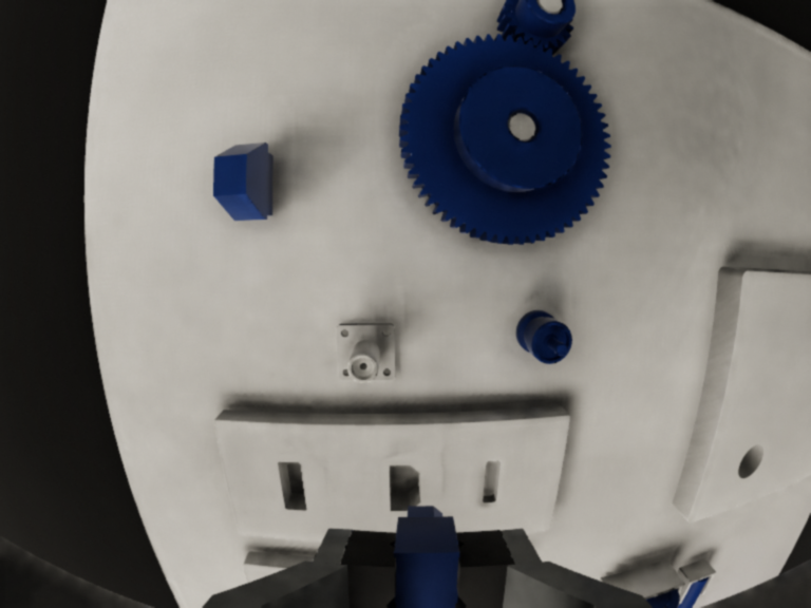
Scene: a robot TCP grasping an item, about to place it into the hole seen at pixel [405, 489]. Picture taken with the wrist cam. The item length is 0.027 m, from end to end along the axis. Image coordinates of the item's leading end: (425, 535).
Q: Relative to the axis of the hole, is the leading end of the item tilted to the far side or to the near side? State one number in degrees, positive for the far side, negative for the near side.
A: +14
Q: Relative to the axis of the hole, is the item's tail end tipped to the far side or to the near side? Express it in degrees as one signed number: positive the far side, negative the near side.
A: -14
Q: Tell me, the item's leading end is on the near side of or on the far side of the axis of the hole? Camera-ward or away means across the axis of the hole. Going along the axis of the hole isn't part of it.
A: near side
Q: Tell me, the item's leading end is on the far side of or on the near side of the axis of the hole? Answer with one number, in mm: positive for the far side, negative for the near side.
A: -10
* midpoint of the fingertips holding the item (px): (425, 557)
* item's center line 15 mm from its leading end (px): (425, 567)
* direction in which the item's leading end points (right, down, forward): [0.03, 0.07, 1.00]
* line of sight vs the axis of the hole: 36°
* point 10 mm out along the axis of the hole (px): (406, 507)
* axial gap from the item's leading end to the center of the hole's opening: 35 mm
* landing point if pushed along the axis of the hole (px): (417, 462)
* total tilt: 14°
